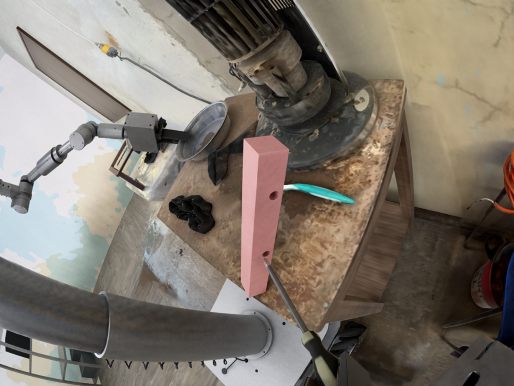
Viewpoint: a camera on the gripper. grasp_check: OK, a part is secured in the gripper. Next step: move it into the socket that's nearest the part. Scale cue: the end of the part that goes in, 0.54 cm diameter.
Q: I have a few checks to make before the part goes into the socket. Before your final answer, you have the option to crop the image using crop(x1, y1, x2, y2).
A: crop(210, 210, 310, 310)
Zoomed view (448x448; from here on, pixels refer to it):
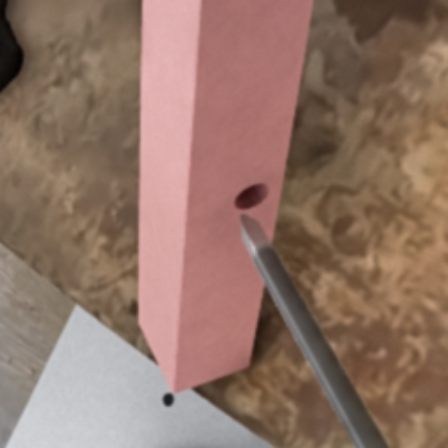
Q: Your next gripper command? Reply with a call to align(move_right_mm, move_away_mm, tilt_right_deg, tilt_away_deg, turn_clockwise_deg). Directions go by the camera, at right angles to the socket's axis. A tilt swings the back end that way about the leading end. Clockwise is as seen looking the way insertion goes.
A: align(4.1, 5.4, 1, 13, 0)
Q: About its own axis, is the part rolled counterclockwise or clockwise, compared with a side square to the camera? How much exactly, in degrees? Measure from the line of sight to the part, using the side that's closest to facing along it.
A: Unclear from this view: probably between 39 degrees clockwise and 4 degrees clockwise. A closer look or another angle would help.
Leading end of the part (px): [241, 215]
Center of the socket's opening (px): [251, 196]
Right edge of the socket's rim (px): [268, 186]
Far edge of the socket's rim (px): [256, 205]
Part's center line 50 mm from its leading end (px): [333, 379]
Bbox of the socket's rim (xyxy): [234, 183, 269, 209]
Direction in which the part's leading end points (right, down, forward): [-0.32, -0.42, 0.85]
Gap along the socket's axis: 6 mm
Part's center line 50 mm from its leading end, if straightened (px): [350, 398]
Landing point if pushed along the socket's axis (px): [230, 195]
